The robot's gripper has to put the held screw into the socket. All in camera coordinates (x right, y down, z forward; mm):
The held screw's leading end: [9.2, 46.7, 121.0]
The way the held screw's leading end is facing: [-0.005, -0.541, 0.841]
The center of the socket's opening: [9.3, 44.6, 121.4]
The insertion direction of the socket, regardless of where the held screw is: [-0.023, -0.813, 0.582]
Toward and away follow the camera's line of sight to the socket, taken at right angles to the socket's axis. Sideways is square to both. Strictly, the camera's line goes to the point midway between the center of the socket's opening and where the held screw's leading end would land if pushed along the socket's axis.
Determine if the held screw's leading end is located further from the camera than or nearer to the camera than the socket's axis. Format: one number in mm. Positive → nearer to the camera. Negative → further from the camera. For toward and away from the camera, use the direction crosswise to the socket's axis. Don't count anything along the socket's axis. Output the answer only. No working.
-0.8
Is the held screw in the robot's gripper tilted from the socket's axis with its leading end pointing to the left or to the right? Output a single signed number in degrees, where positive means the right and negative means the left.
-1
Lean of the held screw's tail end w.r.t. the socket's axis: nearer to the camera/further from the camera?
Nearer
